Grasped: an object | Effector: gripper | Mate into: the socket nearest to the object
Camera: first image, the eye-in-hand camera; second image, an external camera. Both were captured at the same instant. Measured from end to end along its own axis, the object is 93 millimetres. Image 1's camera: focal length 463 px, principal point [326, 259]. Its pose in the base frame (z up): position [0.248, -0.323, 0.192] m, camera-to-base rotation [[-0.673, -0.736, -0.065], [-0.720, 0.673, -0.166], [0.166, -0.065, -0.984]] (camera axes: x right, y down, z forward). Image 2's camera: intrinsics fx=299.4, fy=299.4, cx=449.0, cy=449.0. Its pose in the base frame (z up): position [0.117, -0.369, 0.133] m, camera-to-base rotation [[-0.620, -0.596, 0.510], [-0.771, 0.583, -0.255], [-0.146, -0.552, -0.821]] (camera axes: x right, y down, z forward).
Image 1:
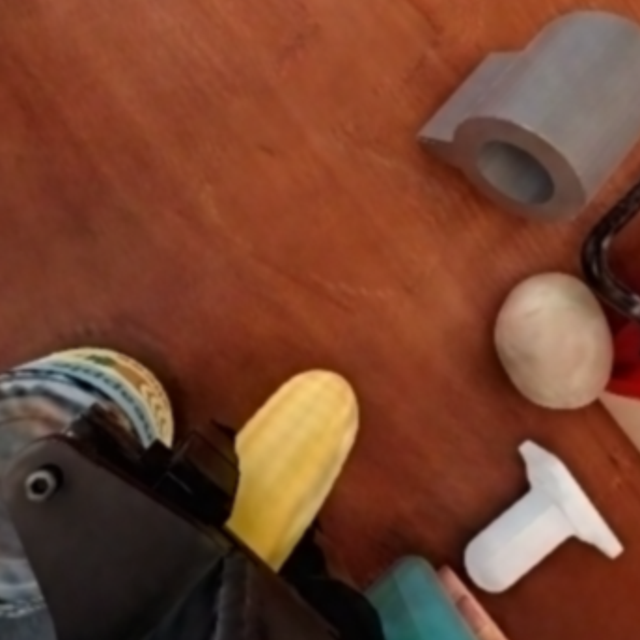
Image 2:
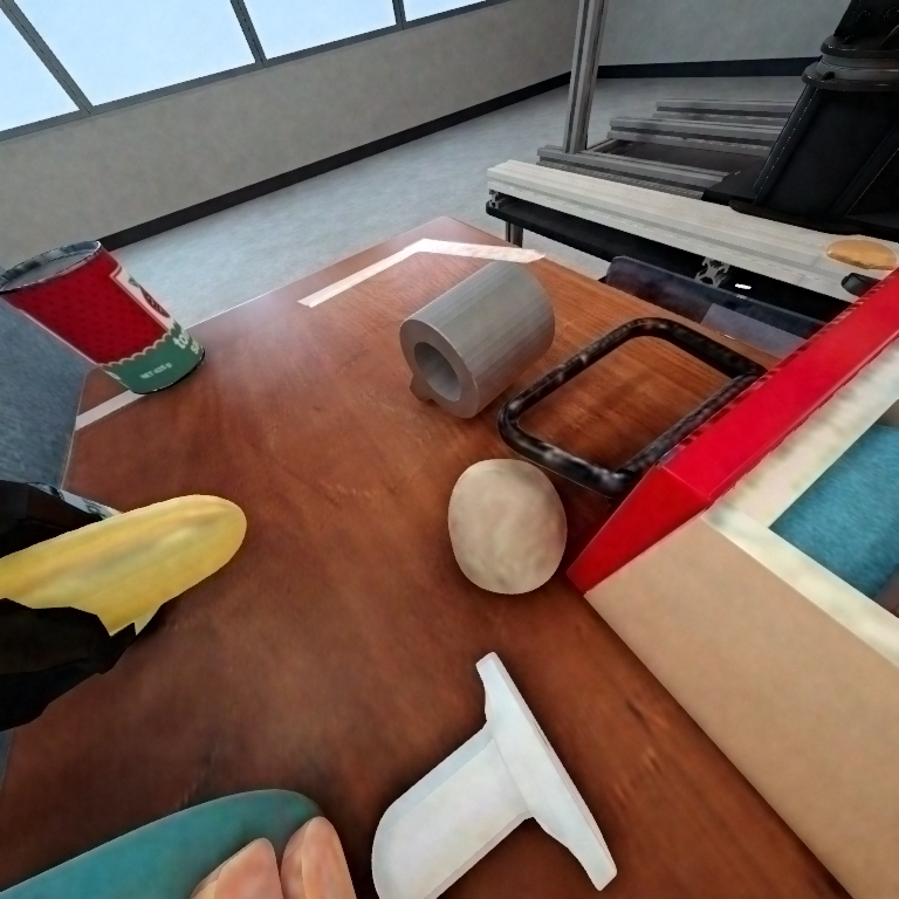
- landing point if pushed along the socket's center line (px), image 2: [434, 368]

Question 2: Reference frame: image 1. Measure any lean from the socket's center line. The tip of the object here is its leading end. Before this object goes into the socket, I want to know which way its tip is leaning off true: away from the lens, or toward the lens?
Away from the lens

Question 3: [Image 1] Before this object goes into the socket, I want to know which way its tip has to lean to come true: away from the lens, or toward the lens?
Toward the lens
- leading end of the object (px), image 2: [243, 513]
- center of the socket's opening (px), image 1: [512, 173]
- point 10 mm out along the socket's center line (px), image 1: [496, 193]
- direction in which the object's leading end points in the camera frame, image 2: [0.73, -0.38, 0.57]
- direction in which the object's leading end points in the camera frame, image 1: [0.57, -0.65, 0.51]

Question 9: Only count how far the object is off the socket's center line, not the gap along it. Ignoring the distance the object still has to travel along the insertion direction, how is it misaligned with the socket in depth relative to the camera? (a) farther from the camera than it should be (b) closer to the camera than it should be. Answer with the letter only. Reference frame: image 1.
b

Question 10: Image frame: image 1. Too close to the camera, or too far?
Too close.
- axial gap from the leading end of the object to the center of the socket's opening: 97 mm
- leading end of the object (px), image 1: [341, 379]
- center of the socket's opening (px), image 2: [436, 373]
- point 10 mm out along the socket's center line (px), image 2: [421, 385]
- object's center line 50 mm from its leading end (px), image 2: [39, 604]
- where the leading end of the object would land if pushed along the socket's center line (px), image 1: [515, 170]

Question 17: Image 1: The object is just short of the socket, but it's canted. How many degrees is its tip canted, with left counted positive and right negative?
+4.2°

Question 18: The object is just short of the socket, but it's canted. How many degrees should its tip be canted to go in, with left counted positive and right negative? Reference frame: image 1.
-4.2°
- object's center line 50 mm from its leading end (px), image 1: [240, 521]
